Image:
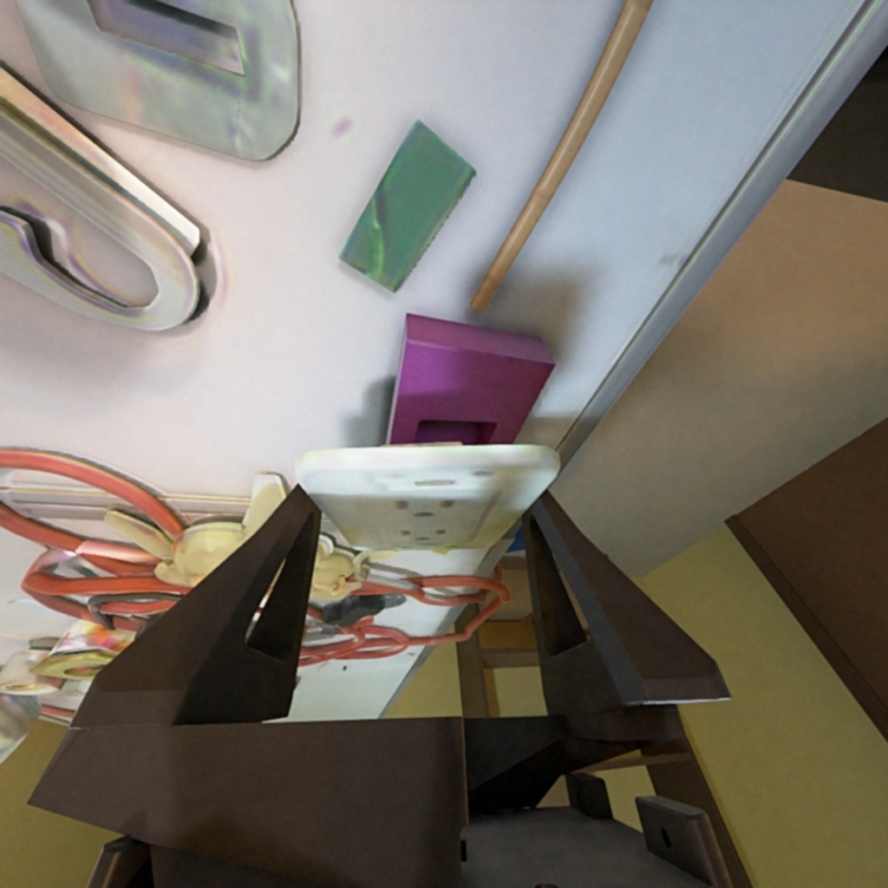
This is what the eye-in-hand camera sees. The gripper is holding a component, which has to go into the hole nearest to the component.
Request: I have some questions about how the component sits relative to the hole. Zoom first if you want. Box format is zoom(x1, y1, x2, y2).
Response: zoom(330, 350, 570, 590)
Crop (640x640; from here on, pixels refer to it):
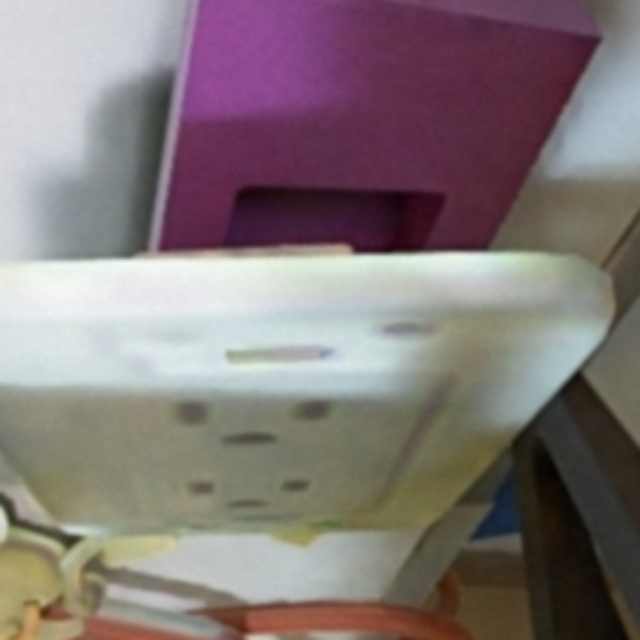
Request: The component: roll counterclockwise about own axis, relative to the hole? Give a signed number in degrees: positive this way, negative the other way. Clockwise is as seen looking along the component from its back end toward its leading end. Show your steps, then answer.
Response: Across its leading end, its midline runs from [146, 327] to [337, 330]
Matched to the hole, that would run from [146, 319] to [334, 337]
So it's rolled about 11° counterclockwise
=> 11
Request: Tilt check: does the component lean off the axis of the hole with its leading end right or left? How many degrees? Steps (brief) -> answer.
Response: Leading end at [242, 328]
20 mm back along its center line: [238, 441]
If it were straight, that would be at [246, 427]
The difference has a component of 9.9 px left
At about 6.25 px/mm, that's 9.9 / 6.25 = 1.6 mm
Its back end leans asin(1.6 / 20) = 5° that way, so its leading end points right
=> 5 deg right
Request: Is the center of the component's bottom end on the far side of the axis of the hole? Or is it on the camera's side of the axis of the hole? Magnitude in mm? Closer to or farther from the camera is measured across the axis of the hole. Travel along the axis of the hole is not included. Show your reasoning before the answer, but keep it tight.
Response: Leading end at [242, 328], hole at [301, 308]
Gap along the axis ≈ 9.6 mm
Pushed straight in, it lands at [240, 287]
Its miss has a component of 25.6 px towards the camera
Scale that way ≈ 3.54 px/mm
Offset = 25.6 / 3.54 = 7.2 mm
=> 7.2 mm to the camera's side
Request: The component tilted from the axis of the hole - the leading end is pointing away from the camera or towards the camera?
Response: Towards
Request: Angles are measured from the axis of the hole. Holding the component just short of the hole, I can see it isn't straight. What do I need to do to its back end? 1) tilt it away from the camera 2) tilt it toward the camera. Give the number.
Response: 2
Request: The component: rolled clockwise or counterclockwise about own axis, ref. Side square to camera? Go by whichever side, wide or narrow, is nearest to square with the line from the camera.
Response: Counterclockwise
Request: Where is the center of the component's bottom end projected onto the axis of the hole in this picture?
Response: [305, 349]
